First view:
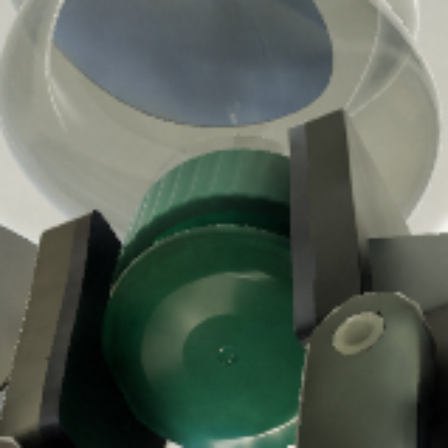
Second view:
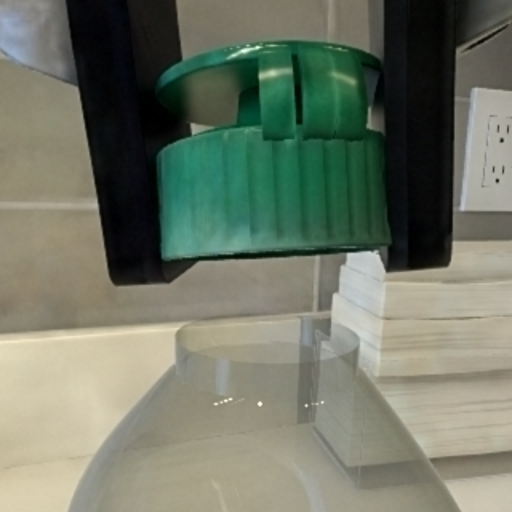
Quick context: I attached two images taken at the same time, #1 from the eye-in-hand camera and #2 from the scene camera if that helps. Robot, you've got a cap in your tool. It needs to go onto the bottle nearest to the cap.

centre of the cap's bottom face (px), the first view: (246, 259)
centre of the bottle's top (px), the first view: (235, 212)
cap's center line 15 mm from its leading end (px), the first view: (234, 322)
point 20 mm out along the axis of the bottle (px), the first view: (246, 300)
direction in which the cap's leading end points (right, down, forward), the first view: [0.03, -0.33, 0.94]
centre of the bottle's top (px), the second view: (267, 366)
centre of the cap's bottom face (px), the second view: (281, 254)
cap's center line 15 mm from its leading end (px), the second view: (274, 133)
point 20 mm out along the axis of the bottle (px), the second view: (271, 208)
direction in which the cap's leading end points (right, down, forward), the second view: [0.06, 1.00, 0.06]
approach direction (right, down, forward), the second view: [-0.03, 0.97, 0.23]
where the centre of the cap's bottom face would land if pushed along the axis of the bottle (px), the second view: (278, 363)
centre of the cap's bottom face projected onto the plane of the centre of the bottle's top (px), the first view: (238, 198)
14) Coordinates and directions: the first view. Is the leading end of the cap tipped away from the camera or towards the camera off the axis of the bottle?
away
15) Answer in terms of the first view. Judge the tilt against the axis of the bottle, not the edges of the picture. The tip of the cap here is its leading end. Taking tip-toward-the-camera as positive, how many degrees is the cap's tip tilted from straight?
-6.3 degrees
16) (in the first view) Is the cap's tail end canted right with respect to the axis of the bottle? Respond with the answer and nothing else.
no
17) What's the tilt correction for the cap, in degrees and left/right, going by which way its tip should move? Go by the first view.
8.5° left
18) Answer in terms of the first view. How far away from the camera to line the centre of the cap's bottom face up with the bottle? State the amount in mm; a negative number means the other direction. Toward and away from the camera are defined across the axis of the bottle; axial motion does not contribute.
+2.0
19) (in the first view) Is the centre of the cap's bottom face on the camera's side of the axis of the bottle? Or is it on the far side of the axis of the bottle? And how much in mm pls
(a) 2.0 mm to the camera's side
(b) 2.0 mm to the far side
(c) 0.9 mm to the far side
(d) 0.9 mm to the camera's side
a
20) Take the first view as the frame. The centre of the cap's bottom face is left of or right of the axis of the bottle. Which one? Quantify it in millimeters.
0.6 mm right
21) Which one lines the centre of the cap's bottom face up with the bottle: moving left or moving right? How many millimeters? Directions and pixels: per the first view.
0.6 mm left
